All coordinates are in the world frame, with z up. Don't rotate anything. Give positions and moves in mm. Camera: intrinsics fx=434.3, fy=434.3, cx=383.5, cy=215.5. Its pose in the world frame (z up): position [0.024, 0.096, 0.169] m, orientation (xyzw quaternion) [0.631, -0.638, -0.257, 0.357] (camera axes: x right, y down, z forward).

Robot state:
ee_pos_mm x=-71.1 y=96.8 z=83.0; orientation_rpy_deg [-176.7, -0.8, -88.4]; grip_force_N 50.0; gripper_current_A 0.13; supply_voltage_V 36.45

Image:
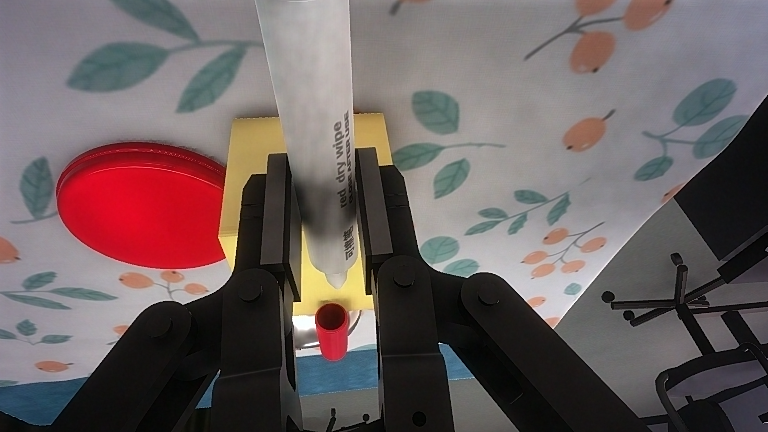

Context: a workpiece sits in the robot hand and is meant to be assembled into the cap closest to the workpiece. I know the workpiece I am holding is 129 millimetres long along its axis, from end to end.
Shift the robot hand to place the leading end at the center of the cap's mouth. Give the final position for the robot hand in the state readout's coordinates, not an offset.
x=-105.3 y=100.8 z=79.6
